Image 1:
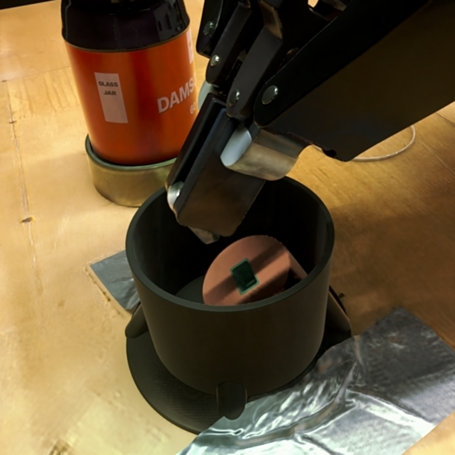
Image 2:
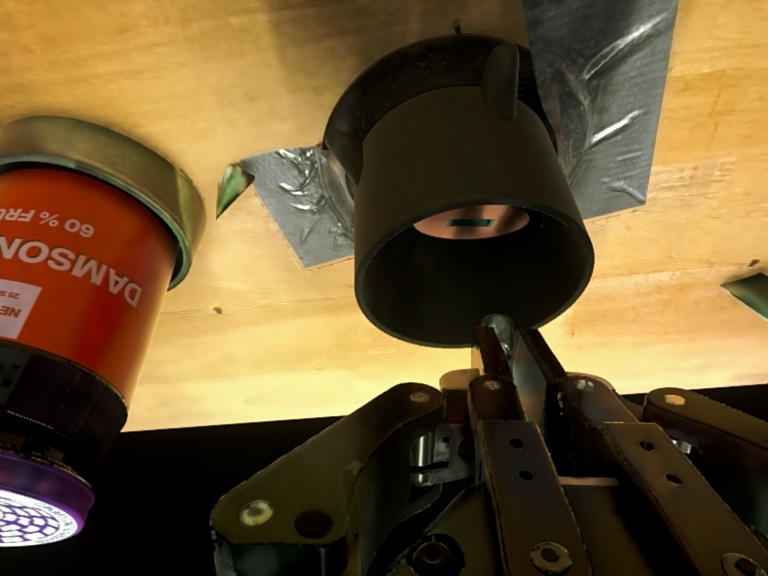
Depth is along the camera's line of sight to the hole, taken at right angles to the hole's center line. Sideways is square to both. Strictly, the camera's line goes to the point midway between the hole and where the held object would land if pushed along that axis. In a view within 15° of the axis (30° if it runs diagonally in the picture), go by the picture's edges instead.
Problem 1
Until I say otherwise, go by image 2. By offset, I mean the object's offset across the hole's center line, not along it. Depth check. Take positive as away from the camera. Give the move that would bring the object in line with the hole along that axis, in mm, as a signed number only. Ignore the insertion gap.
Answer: +3.2
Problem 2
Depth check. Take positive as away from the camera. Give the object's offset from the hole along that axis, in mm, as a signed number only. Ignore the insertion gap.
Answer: -3.2
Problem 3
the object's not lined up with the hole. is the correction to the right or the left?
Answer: to the left
